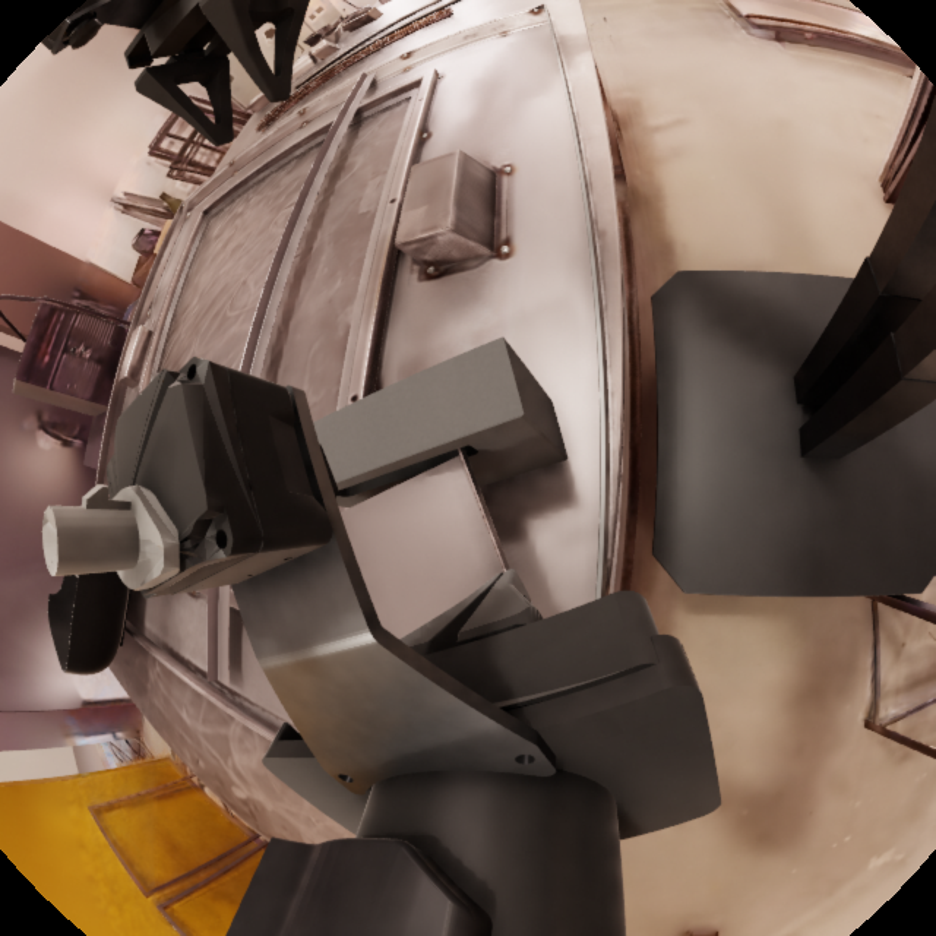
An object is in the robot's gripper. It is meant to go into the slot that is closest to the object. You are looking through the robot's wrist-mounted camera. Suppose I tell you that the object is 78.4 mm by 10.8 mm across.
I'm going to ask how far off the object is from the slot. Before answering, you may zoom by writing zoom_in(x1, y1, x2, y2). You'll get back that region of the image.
zoom_in(260, 390, 530, 660)
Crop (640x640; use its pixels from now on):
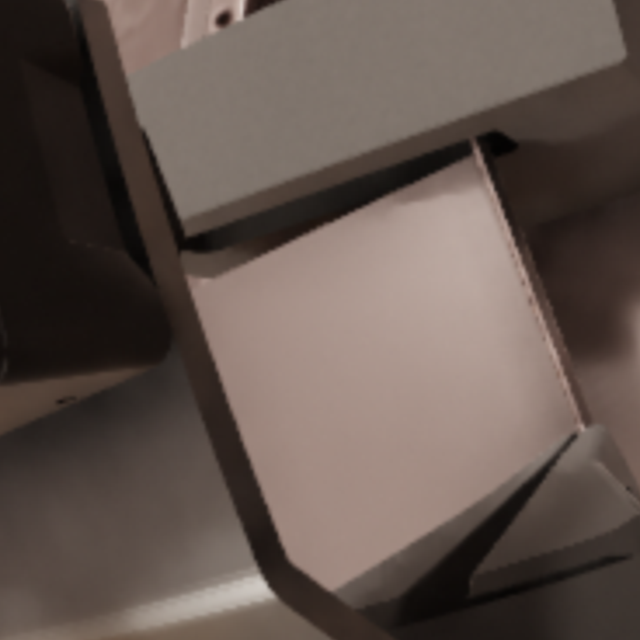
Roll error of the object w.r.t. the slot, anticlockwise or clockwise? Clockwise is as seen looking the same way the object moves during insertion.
clockwise
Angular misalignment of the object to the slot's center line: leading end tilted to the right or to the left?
left
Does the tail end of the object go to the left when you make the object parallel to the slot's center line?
yes
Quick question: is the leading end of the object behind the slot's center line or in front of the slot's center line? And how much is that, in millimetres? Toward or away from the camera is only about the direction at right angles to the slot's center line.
Hard to tell from this view: probably between 7.0 mm in front and 4.0 mm behind. I'd look again from closer, or from another side.
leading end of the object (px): (309, 225)
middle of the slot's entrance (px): (331, 200)
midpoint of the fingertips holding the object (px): (598, 458)
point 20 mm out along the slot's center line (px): (345, 295)
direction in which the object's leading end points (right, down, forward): [-0.34, -0.90, 0.26]
